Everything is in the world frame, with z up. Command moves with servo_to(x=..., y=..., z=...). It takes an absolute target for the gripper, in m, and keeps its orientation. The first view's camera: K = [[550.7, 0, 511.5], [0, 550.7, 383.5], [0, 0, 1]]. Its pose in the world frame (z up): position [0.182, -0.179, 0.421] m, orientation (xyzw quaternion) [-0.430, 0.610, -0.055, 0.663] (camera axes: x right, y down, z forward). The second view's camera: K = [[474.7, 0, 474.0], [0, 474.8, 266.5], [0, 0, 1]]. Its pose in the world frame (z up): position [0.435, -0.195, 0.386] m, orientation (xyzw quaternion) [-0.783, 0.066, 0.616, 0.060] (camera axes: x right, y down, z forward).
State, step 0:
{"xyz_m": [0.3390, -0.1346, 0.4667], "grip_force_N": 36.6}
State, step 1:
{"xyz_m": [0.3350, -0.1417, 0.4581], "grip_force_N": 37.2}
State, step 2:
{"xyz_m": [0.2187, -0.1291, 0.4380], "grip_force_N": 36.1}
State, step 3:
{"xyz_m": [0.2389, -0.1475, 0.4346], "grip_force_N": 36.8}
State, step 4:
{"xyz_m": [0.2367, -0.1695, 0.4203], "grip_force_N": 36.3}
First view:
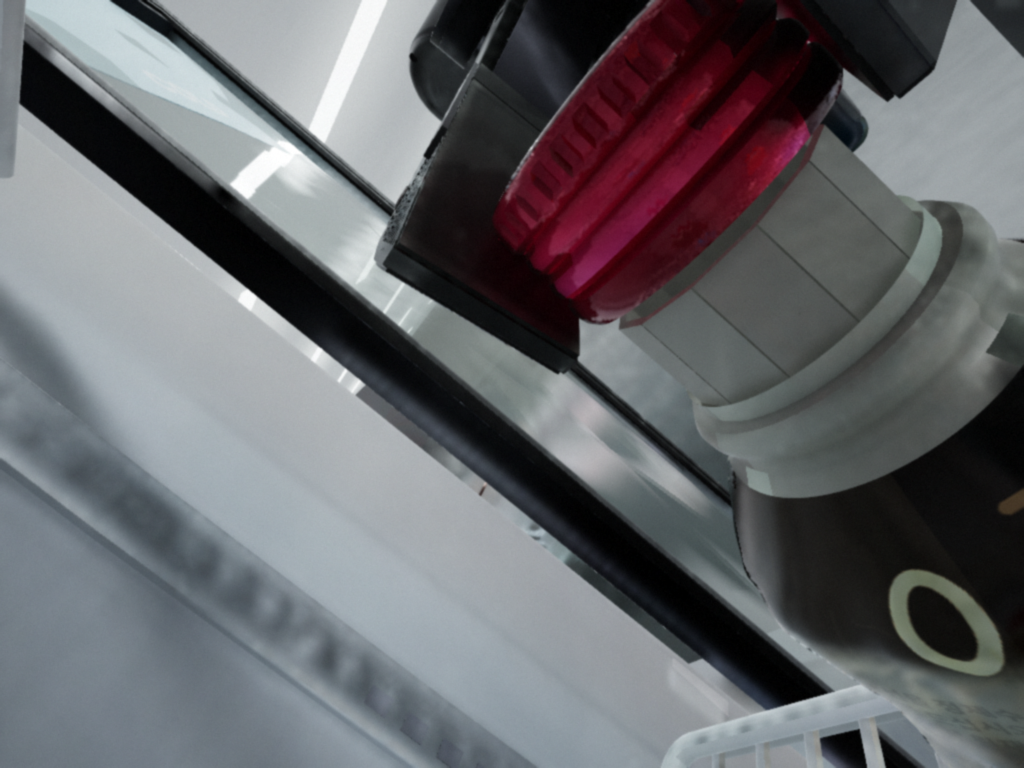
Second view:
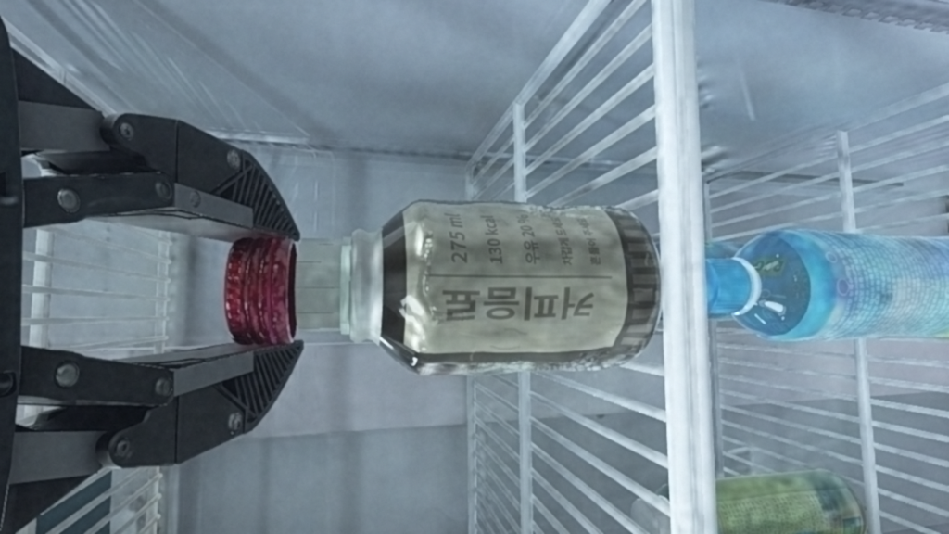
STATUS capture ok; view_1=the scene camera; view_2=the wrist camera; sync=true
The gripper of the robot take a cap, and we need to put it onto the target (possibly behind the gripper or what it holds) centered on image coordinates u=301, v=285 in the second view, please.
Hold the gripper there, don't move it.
servo_to(x=0.2367, y=-0.1695, z=0.4203)

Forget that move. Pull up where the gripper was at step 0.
[0.3390, -0.1346, 0.4667]

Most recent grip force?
36.3 N
